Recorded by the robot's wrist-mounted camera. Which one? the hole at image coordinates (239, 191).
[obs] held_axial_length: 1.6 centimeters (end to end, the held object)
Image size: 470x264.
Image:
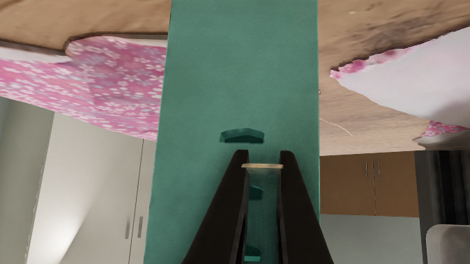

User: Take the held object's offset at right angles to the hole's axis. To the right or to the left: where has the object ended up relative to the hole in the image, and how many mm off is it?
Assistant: To the right, 7 mm
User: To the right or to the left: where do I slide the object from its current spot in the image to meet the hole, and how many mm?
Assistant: To the left, 7 mm
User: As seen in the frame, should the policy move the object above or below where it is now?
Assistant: Below
